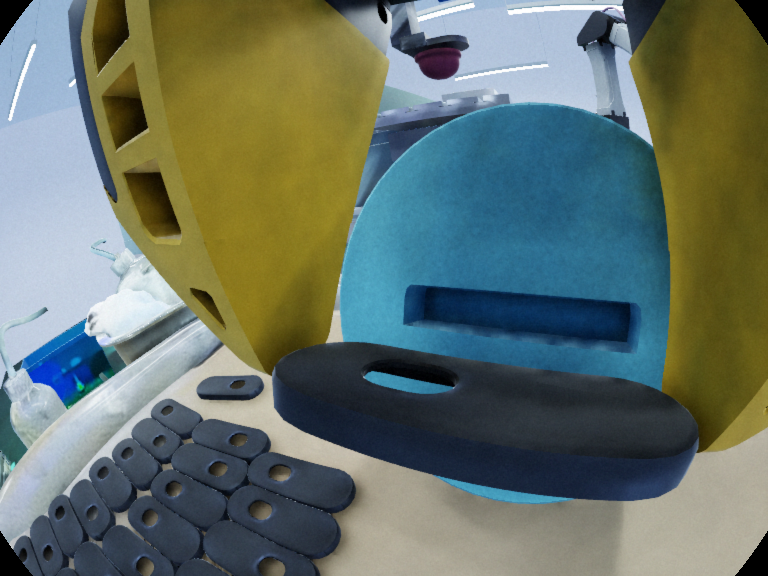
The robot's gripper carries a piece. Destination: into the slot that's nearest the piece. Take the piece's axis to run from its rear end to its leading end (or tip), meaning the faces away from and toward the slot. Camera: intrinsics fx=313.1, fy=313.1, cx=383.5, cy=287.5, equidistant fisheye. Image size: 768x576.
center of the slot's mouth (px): (516, 316)
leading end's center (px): (491, 374)
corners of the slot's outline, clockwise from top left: (405, 283), (643, 303), (636, 354), (403, 324)
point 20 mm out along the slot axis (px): (496, 333)
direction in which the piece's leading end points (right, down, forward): [0.42, -0.09, 0.90]

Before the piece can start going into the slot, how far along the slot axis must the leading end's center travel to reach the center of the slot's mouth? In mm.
Hard to tell when looking along the axis: probably 25 to 36 mm. A side view would help.
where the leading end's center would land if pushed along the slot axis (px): (520, 337)

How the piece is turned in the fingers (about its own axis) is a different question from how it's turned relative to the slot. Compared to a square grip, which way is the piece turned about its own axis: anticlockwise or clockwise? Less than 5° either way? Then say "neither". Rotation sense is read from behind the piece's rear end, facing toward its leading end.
neither

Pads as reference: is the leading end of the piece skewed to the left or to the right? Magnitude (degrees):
right, 1.1°

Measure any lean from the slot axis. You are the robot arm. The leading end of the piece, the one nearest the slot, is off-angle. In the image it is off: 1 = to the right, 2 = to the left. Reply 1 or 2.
2

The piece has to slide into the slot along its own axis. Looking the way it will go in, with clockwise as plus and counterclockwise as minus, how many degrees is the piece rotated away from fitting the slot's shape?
+1.8°

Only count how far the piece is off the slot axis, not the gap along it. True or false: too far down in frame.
True

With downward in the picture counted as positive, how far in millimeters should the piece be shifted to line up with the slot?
-4.3 mm

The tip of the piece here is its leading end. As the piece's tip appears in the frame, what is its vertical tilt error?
Tip tilted up

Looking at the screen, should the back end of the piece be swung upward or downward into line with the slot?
upward
